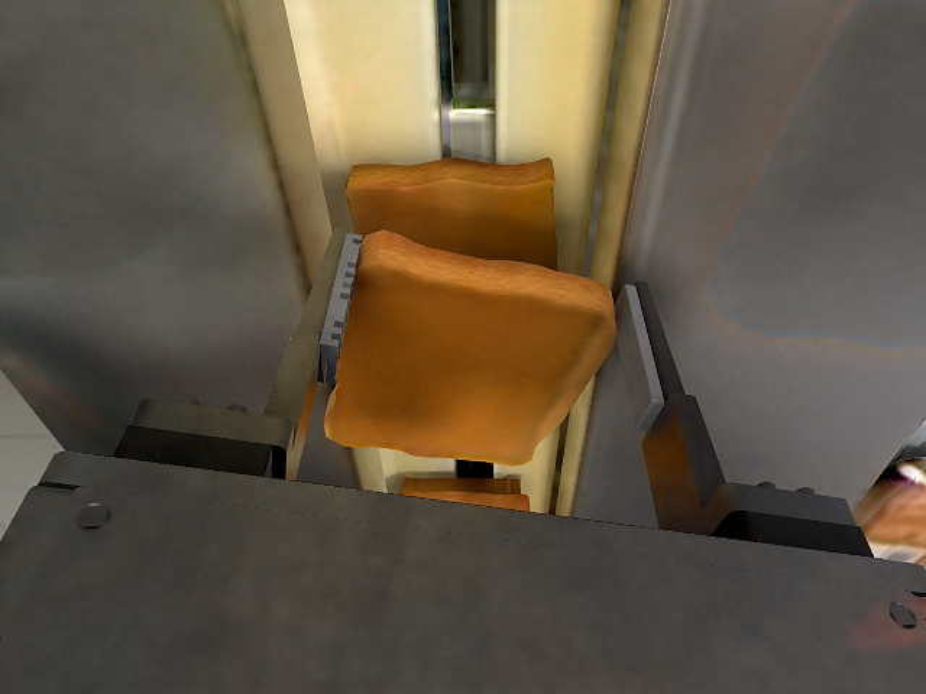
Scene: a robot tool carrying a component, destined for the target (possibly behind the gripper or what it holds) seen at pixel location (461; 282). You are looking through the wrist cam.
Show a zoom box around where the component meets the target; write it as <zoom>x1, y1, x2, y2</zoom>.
<zoom>230, 50, 690, 510</zoom>
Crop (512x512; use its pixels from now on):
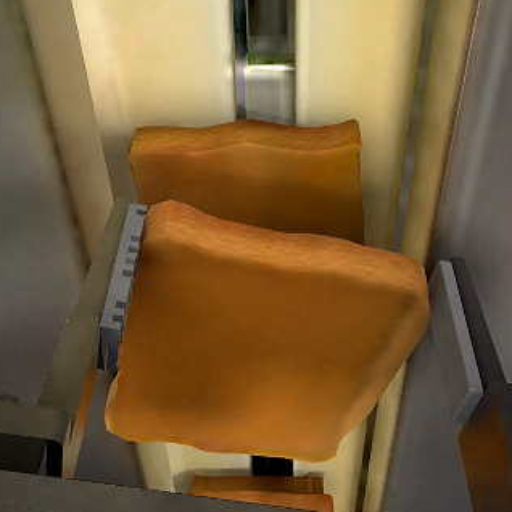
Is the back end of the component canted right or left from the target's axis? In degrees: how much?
left, 1.3°
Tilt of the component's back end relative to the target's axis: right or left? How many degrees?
left, 1.3°
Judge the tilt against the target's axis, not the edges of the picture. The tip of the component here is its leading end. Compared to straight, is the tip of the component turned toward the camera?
Yes
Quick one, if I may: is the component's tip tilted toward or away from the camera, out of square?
Toward
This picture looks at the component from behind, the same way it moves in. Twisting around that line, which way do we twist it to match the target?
Counterclockwise.
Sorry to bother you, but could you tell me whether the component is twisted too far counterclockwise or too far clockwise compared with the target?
Clockwise
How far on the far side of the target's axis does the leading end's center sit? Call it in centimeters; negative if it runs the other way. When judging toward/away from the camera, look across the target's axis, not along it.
0.49
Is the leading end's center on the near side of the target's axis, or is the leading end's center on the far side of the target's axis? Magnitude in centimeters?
far side, 0.49 cm
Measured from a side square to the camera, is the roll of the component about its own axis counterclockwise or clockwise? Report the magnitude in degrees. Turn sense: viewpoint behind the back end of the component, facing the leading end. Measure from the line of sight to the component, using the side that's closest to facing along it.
clockwise, 11.7°
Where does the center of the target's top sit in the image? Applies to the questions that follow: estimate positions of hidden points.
[257, 258]
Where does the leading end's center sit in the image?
[254, 338]
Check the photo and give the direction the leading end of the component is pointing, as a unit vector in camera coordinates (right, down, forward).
[0.05, -0.78, 0.63]
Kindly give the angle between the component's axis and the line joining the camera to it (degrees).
51.7°
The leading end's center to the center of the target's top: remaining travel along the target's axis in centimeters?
2.83 cm
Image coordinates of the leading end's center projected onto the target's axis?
[254, 326]
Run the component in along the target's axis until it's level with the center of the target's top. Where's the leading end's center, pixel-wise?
[257, 270]
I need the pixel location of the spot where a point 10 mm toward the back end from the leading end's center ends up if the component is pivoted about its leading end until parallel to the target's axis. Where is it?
[253, 365]
